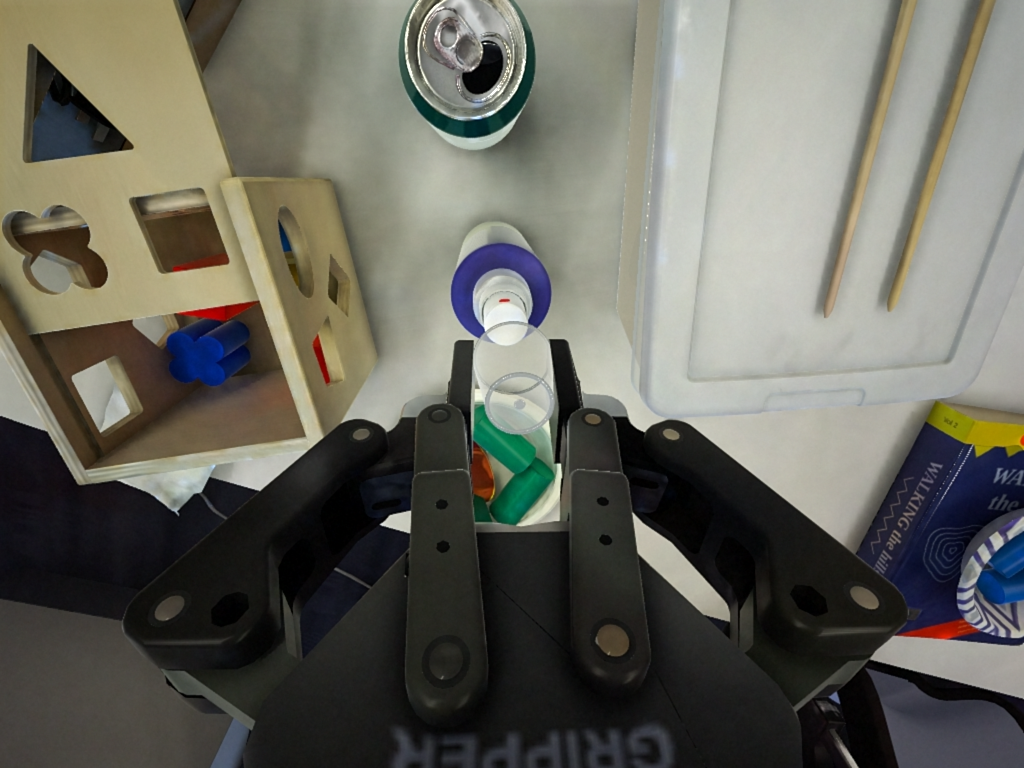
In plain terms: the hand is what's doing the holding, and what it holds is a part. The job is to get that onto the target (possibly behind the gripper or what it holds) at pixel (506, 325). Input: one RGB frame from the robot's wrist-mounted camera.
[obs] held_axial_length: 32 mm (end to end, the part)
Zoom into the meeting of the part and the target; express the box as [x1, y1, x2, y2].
[420, 260, 580, 420]
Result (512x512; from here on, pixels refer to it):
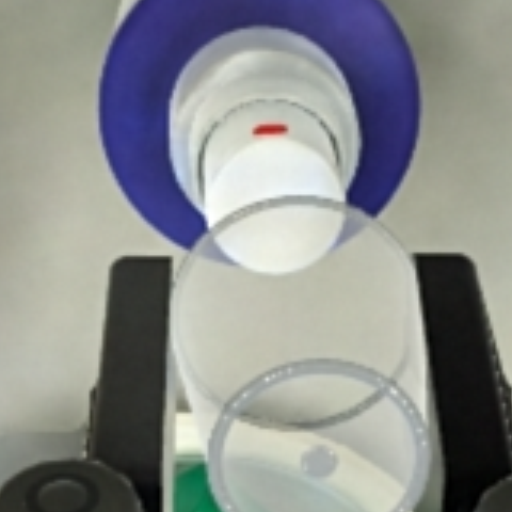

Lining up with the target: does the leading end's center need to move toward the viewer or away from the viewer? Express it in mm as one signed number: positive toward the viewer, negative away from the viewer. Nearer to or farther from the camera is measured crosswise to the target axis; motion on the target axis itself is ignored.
0

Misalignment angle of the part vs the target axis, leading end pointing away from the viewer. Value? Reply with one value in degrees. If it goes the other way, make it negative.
-4

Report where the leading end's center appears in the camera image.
[296, 315]

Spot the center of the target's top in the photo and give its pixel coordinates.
[276, 208]

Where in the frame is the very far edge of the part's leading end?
[315, 426]

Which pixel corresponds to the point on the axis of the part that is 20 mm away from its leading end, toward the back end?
[310, 403]

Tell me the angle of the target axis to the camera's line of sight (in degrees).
16

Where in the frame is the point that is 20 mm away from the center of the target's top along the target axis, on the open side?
[284, 257]

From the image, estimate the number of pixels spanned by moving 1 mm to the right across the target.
8.0

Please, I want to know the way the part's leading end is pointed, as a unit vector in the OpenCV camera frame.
[-0.06, -0.44, 0.89]

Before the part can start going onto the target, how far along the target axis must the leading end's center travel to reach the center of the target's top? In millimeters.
39 mm

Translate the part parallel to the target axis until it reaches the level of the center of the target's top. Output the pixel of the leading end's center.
[278, 210]
